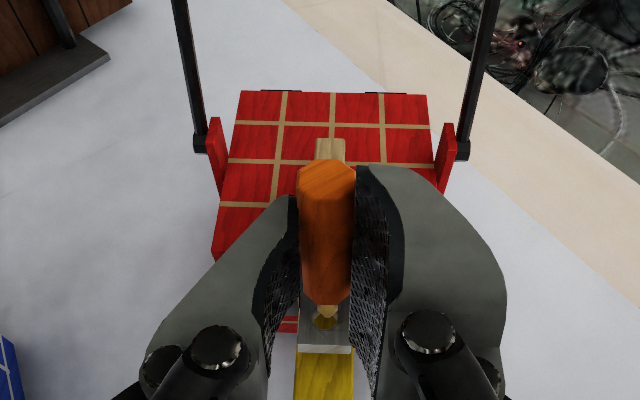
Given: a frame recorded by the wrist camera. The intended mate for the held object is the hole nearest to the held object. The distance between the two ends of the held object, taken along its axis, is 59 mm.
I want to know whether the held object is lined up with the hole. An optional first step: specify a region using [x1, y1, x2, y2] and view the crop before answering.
[260, 250, 370, 360]
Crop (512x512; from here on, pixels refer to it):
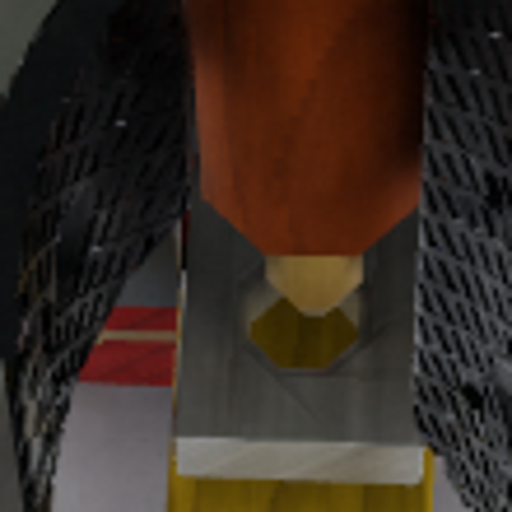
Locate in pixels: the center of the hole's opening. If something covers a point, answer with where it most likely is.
(303, 309)
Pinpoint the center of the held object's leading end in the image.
(314, 294)
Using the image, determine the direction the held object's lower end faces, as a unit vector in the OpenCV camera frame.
[0.02, 0.66, 0.75]
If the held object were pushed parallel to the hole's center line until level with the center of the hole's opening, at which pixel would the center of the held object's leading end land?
(314, 309)
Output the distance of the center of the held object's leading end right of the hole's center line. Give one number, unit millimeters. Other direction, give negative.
1
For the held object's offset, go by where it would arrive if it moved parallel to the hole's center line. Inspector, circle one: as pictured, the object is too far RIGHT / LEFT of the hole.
Right
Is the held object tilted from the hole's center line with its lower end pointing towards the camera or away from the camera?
Towards
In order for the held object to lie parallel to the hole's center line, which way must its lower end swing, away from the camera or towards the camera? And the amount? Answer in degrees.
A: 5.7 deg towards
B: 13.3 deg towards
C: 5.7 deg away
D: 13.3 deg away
C
